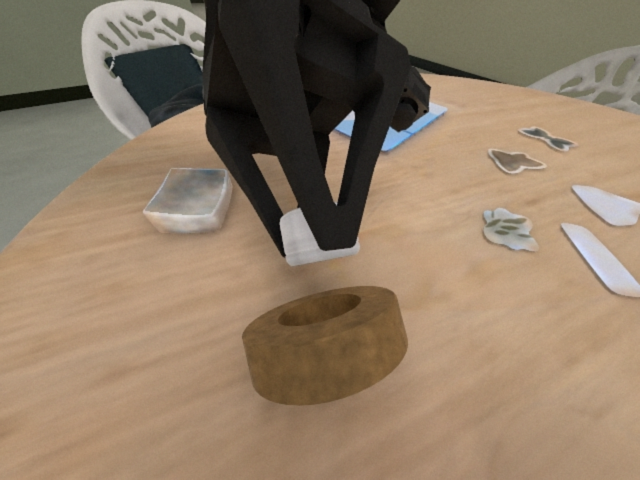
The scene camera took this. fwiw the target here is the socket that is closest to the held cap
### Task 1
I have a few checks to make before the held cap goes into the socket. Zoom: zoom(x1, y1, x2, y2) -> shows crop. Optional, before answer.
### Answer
zoom(250, 200, 430, 380)
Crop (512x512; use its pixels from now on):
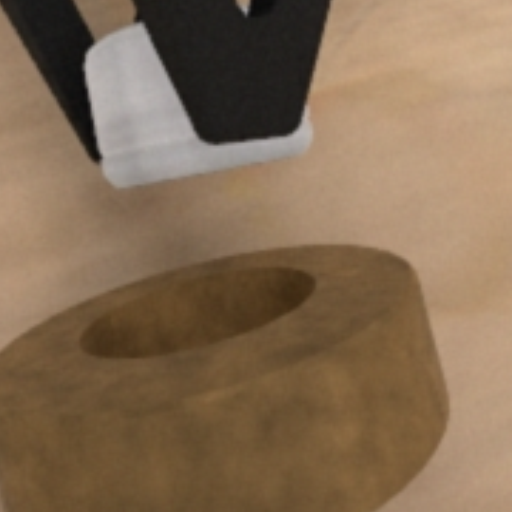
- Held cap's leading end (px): (211, 171)
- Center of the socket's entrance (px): (197, 306)
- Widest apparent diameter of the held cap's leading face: 206 px
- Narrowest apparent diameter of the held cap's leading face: 3 px
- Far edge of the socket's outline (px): (195, 278)
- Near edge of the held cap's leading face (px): (216, 171)
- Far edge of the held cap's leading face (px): (207, 171)
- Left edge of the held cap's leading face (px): (110, 190)
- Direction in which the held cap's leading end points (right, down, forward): [0.18, 0.98, -0.09]
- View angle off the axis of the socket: 75°
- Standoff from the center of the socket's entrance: 18 mm
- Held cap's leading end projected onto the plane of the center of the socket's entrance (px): (239, 287)

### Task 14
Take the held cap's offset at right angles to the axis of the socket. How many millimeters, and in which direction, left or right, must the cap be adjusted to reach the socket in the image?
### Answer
7 mm, left

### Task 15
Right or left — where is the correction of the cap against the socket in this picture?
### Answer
Left

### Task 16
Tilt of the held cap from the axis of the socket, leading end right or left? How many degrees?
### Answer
Left, 3°

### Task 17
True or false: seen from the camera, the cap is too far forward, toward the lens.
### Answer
False

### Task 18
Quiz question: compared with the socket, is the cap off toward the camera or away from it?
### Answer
Away from it

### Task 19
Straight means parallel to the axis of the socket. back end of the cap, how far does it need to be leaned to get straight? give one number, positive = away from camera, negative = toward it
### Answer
-3°
